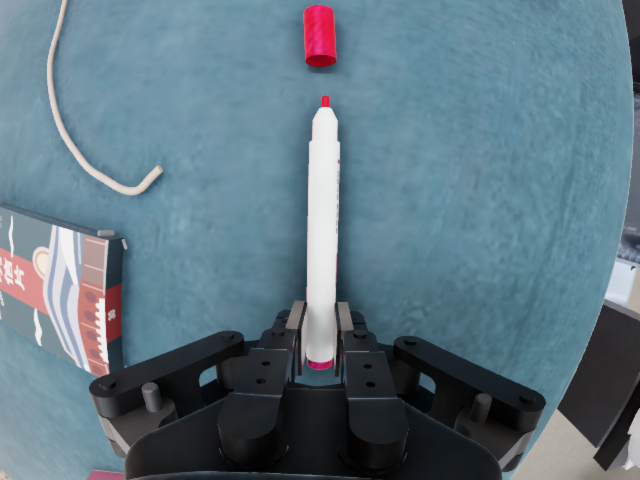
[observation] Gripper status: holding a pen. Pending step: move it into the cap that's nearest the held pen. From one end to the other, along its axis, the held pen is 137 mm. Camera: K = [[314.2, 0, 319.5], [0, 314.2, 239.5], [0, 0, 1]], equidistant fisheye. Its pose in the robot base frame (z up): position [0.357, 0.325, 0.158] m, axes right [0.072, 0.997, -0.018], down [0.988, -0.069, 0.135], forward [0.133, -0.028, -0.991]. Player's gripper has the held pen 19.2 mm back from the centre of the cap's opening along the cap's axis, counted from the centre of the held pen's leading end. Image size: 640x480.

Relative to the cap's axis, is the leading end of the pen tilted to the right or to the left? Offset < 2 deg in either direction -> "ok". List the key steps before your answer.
Leading end at (325, 95)
50 mm back along its center line: (323, 196)
If it were straight, that would be at (329, 196)
The difference has a component of 6.2 px to the left
At about 2.11 px/mm, that's 6.2 / 2.11 = 2.9 mm
Its rear end leans asin(2.9 / 50) = 3° that way, so its leading end points to the right
Answer: Right
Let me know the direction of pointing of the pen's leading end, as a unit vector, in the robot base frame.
[-1.00, 0.09, -0.03]
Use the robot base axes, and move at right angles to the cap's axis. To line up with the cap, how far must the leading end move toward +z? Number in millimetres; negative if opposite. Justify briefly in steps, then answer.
Move to the right ≈ -1.6 mm, along [0.03, 1.00, 0.01]
Move further from the camera ≈ 0.2 mm, along [0.00, 0.01, -1.00]
z: -1.6 × 0.01 + 0.2 × -1.0 = -0.2 mm
Answer: -0.2
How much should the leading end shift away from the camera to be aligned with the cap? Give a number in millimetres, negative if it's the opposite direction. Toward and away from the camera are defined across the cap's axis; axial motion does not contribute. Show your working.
Leading end at (325, 95), cap at (320, 61)
Gap along the axis ≈ 19.2 mm
Pushed straight in, it lands at (324, 61)
Its miss has a component of 0.1 px nearer to the camera
Scale that way ≈ 0.79 px/mm
Offset = 0.1 / 0.79 = 0.1 mm
Answer: +0.1
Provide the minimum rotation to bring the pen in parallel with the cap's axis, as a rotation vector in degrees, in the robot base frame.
[0, 2, 3]
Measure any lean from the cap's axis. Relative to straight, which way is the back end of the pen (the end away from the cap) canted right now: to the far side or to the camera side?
Camera side
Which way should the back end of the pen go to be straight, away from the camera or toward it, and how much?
Away from the camera, 2 degrees.
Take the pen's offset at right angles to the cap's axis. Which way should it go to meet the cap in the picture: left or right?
Left
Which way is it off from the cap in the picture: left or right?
Right
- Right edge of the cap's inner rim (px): (334, 60)
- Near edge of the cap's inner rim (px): (320, 55)
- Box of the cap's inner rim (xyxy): [307, 55, 334, 66]
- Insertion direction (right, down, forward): [-0.04, -0.99, -0.14]
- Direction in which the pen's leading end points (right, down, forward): [0.02, -0.99, -0.11]
